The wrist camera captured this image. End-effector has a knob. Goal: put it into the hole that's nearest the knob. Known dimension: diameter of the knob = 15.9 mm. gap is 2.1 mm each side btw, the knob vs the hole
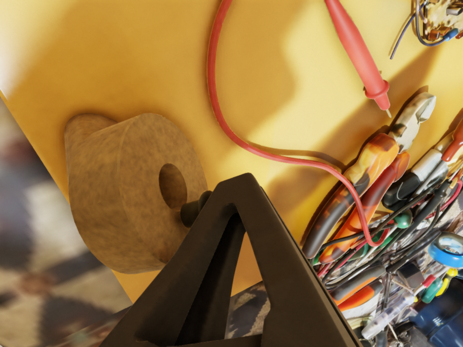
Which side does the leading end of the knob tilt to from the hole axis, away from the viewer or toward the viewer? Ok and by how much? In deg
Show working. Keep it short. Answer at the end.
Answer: If it were straight, the knob would be seen about 60° from end-on
It's seen about 55° from end-on
Its rear end leans 60 - 55 = 5° toward the viewer, so its leading end points away from the viewer
Final answer: 5° away
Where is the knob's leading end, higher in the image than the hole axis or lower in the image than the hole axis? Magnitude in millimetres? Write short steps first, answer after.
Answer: Leading end at [187, 216], hole at [173, 187]
Gap along the axis ≈ 3.4 mm
Pushed straight in, it lands at [180, 217]
Its miss has a component of 31.1 px toward the bottom of the picture
Scale that way ≈ 2.48 px/mm
Offset = 31.1 / 2.48 = 12.5 mm
Final answer: 12.5 mm lower
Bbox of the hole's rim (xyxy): [158, 163, 187, 211]
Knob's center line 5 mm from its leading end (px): [198, 213]
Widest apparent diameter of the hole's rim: 50 px
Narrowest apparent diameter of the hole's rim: 26 px
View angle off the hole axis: 59°
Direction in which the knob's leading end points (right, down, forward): [-0.87, 0.24, 0.44]
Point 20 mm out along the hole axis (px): [217, 175]
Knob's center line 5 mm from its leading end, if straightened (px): [198, 213]
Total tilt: 5°
